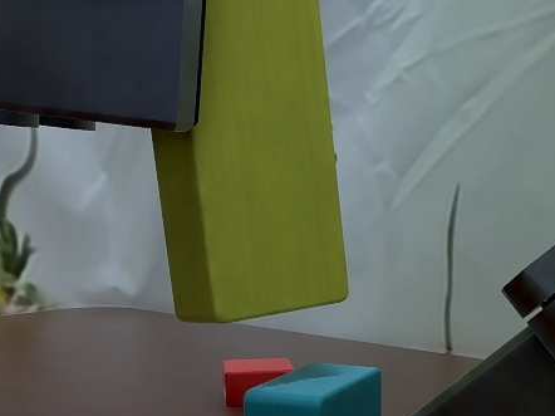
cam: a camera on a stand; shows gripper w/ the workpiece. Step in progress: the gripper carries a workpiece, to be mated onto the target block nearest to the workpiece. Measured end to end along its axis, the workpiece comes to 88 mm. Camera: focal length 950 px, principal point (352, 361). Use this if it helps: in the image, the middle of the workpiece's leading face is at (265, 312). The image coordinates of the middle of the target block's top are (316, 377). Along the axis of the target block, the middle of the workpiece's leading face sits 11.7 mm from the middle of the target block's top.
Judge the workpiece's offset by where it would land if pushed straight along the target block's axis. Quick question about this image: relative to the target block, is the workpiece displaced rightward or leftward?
It's displaced leftward.
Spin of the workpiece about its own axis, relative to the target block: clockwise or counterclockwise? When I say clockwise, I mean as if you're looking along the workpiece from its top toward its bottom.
Clockwise
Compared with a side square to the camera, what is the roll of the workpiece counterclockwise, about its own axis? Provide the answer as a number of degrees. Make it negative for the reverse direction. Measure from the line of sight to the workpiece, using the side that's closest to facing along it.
35
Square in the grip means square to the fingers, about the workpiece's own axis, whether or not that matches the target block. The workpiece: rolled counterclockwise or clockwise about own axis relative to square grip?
Clockwise
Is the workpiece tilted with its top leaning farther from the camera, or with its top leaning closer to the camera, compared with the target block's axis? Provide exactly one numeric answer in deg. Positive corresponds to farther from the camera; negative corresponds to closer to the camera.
2
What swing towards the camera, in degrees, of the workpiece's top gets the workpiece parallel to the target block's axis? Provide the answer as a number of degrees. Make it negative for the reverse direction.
2
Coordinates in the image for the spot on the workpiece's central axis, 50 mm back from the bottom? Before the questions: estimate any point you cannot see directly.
(230, 13)
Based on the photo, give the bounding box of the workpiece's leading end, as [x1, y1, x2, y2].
[175, 300, 351, 325]
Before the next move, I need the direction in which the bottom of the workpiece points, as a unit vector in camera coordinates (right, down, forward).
[0.10, 0.98, 0.16]
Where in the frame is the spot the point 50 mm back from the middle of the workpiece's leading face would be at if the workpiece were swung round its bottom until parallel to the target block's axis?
(258, 9)
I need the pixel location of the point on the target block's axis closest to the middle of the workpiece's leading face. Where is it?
(315, 311)
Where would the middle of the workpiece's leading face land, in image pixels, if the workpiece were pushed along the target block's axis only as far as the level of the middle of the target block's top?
(267, 377)
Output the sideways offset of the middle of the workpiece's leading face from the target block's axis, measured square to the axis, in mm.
8.7 mm
